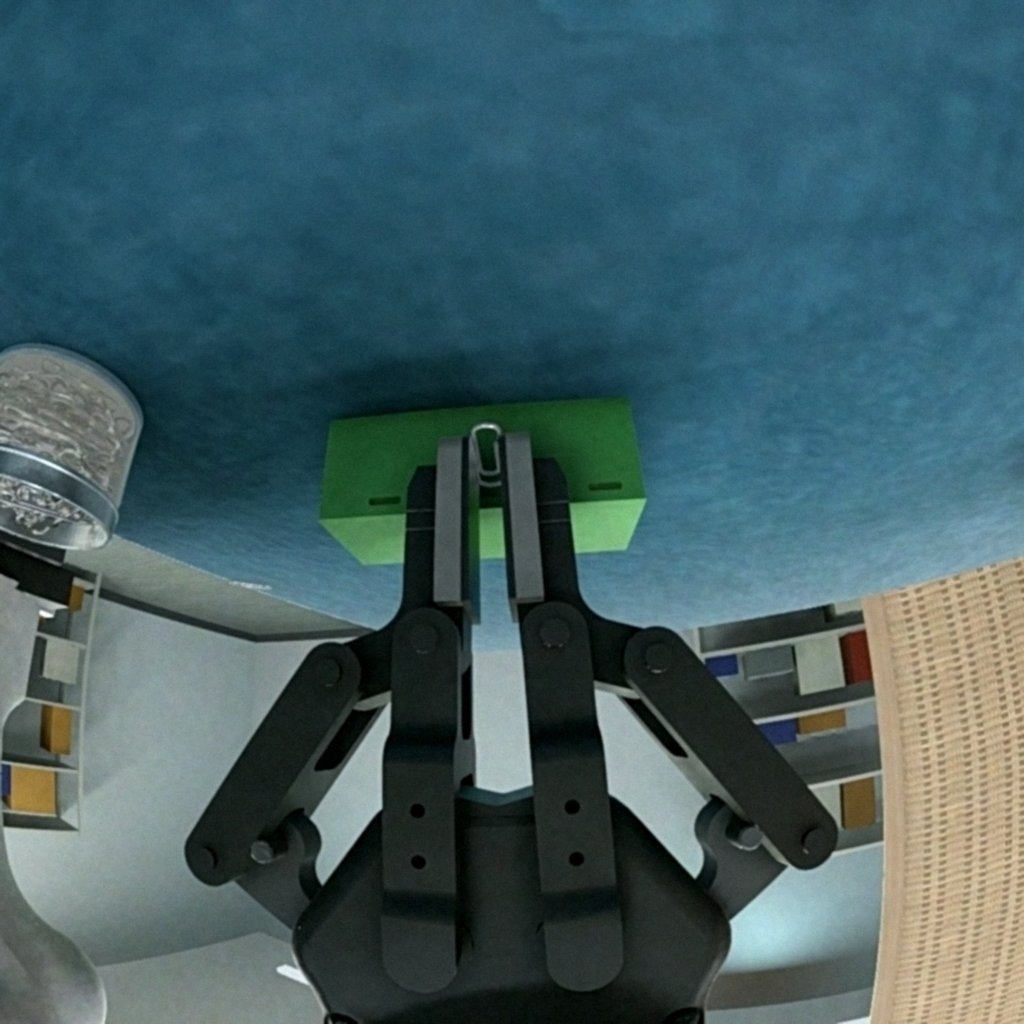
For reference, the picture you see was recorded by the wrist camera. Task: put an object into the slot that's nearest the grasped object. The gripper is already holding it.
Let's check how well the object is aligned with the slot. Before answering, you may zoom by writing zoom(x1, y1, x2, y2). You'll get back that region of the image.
zoom(420, 410, 530, 520)
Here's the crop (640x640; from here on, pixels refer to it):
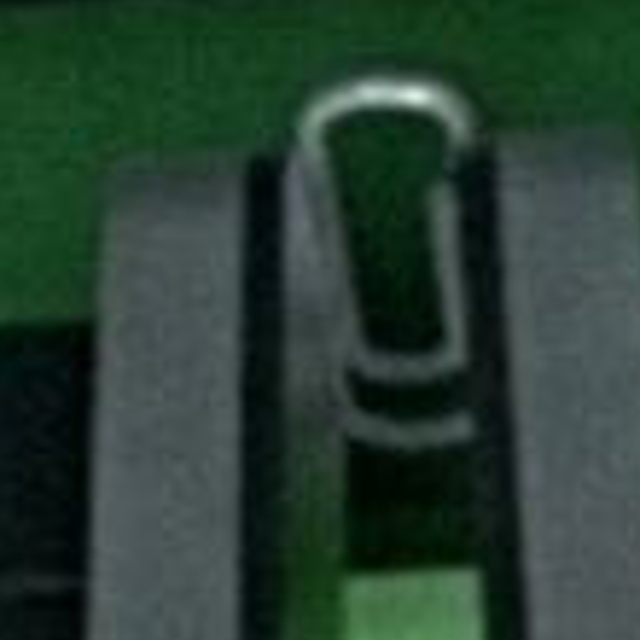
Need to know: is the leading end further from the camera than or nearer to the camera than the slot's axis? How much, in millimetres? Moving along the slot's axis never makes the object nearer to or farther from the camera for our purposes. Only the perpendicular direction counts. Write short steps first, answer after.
Leading end at (421, 439), slot at (426, 485)
Gap along the axis ≈ 0.2 mm
Pushed straight in, it lands at (422, 440)
Its miss has a component of 44.7 px further from the camera
Scale that way ≈ 20.41 px/mm
Offset = 44.7 / 20.41 = 2.2 mm
So: Further, 2.2 mm
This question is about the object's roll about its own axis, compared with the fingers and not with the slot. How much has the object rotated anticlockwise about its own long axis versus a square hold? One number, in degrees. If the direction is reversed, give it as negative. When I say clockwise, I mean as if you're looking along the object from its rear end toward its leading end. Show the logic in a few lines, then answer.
Across its leading end, its midline runs from (353, 443) to (490, 434)
Square in the fingers, that would run from (353, 443) to (490, 434)
So it's rolled about 0°
So: 0
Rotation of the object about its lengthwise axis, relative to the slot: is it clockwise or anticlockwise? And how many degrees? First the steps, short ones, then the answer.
Across its leading end, its midline runs from (353, 443) to (490, 434)
Matched to the slot, that would run from (353, 443) to (490, 435)
So it's rolled about 0°
So: 0°
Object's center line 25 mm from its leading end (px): (372, 139)
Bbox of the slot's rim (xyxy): [327, 457, 526, 513]
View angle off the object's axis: 27°
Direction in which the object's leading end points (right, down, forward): [0.04, 0.40, 0.92]
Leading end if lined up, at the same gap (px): (426, 483)
